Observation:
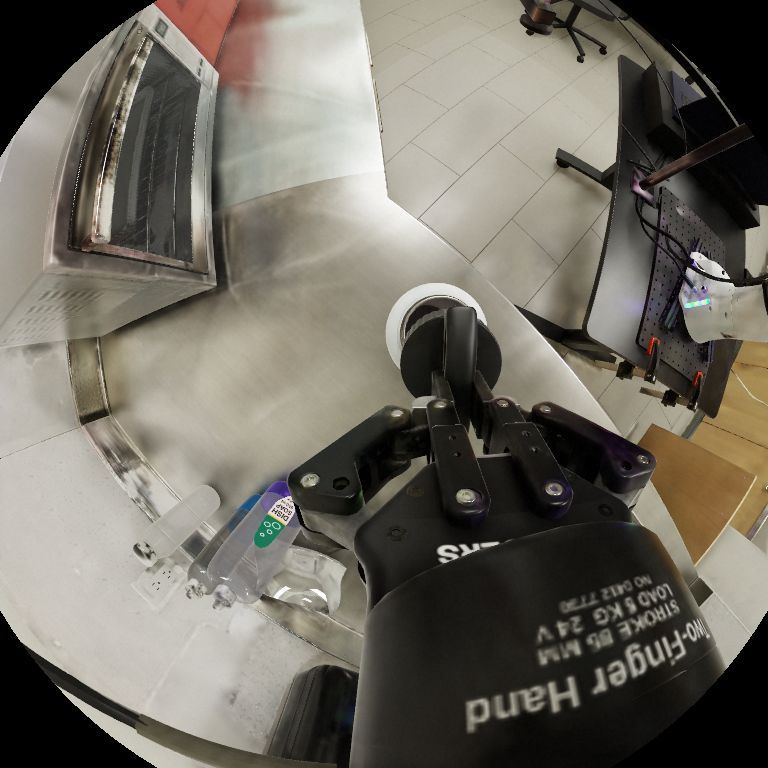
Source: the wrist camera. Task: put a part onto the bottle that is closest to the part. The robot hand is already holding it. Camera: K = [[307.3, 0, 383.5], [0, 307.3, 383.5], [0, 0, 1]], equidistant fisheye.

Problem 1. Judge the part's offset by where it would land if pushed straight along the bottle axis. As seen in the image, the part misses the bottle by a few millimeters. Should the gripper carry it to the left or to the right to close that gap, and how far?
To the left, 4.4 mm

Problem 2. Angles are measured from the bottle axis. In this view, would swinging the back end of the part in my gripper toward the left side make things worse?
Yes

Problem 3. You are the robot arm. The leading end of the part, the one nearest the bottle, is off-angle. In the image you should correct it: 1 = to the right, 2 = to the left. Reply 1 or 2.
2

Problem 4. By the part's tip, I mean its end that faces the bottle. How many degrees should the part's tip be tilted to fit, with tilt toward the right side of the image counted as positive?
-2°

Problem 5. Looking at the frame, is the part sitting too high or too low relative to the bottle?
Too low

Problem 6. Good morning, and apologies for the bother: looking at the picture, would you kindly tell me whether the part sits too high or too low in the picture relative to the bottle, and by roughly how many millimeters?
Too low, by 14.5 mm

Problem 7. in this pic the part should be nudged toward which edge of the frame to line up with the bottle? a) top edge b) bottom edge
a

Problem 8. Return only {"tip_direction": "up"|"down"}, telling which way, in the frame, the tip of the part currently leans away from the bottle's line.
{"tip_direction": "up"}

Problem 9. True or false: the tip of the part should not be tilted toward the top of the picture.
True

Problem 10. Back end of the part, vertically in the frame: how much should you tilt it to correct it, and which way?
15°, up
